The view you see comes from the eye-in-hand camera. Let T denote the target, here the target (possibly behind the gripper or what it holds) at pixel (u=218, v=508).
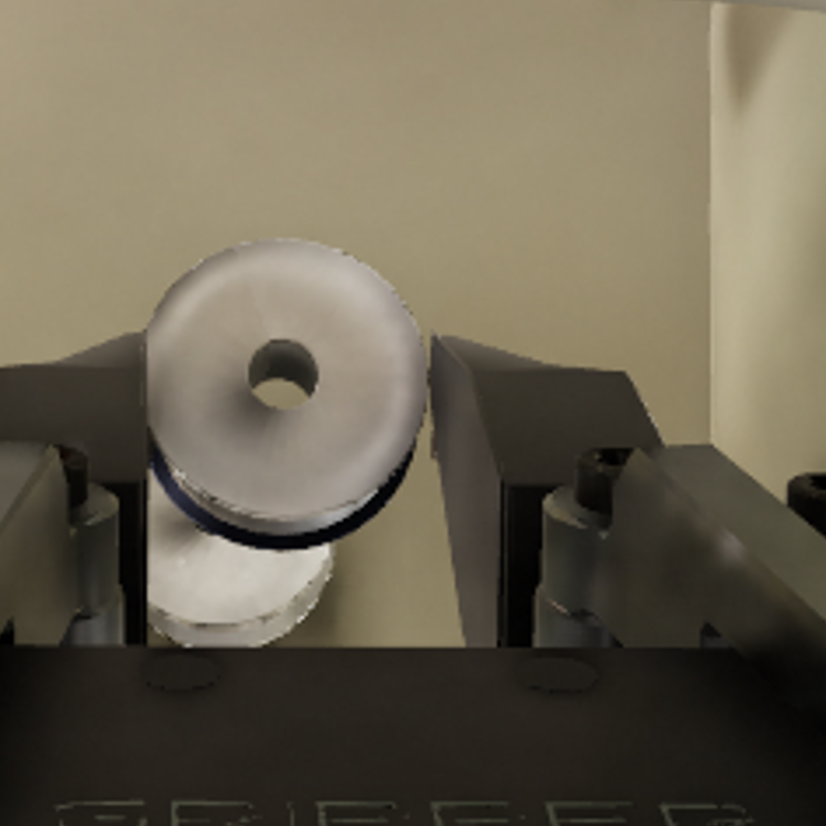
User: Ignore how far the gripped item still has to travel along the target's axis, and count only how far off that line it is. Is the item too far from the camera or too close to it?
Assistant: Too close to the camera, by 7.1 mm.
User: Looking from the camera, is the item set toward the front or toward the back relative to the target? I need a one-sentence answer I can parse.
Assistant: It is set toward the front.
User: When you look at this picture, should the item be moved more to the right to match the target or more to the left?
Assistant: left
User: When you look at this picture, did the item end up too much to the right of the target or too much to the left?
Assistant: right
